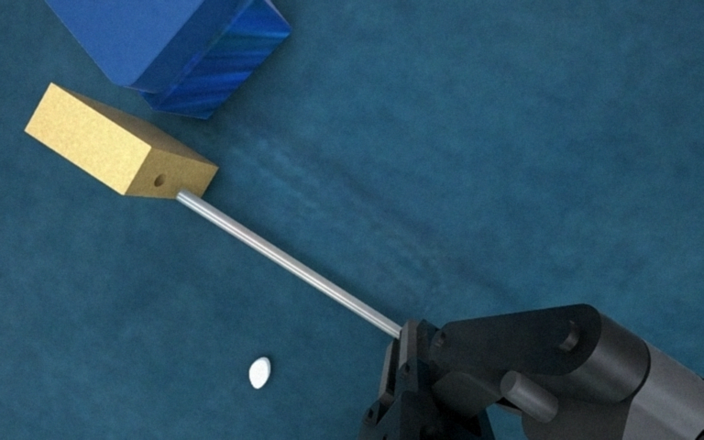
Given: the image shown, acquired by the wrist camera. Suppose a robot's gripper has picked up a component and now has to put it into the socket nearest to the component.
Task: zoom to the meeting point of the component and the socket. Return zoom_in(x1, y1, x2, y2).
zoom_in(130, 130, 240, 240)
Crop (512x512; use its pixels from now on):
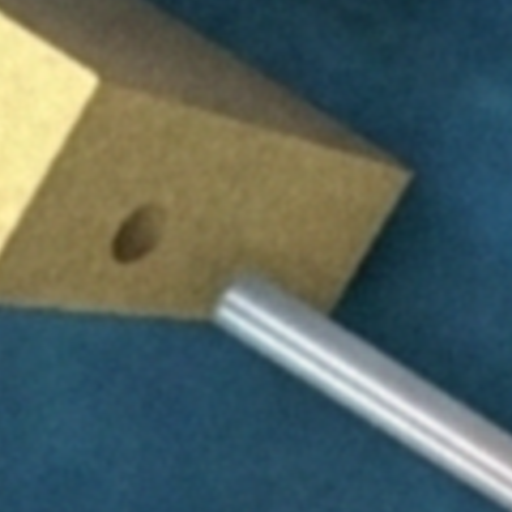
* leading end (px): (232, 295)
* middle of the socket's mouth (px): (140, 233)
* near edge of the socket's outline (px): (122, 221)
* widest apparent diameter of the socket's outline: 73 px
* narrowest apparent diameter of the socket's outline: 41 px
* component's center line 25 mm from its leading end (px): (457, 438)
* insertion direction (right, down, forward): [-0.84, -0.53, 0.06]
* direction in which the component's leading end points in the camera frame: [-0.84, -0.54, 0.00]
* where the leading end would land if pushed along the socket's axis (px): (145, 238)
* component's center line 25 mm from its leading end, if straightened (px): (452, 438)
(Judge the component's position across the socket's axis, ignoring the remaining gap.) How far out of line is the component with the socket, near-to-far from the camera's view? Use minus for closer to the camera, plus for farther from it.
+1.1 mm
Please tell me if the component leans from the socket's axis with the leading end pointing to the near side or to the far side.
near side
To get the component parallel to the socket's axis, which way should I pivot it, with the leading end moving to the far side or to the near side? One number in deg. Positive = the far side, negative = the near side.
3
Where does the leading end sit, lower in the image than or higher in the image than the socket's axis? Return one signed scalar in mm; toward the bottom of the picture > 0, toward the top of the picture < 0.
0.2
